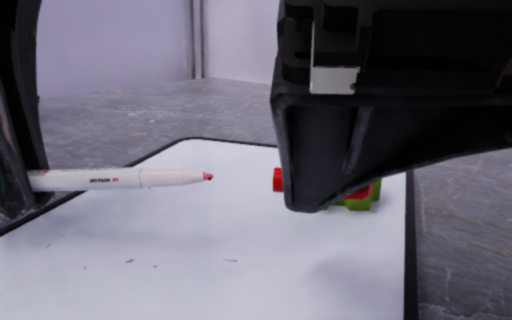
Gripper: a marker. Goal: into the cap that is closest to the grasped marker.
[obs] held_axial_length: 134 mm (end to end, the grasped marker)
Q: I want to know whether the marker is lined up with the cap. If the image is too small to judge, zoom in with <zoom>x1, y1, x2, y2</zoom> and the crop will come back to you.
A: <zoom>100, 70, 290, 260</zoom>
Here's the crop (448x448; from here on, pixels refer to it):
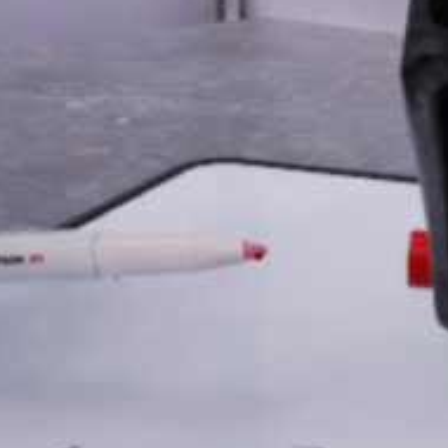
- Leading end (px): [267, 251]

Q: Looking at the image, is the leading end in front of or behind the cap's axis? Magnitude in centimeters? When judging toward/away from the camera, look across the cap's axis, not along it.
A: Hard to tell from this view: probably between 0.20 cm in front and 1.70 cm behind. A closer look or another angle would help.
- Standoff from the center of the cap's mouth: 2.78 cm
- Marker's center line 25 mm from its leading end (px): [141, 254]
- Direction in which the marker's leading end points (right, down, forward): [0.99, -0.03, -0.15]
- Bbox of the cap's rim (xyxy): [408, 234, 413, 282]
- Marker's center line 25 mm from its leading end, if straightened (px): [140, 244]
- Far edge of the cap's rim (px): [412, 258]
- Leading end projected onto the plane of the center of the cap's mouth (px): [413, 258]
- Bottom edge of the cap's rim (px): [409, 283]

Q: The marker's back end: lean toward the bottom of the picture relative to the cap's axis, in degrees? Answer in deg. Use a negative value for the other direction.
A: 4

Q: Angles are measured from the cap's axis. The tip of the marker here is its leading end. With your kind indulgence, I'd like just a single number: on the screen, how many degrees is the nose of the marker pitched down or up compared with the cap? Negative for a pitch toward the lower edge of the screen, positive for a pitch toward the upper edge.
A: +4°
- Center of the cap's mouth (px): [410, 258]
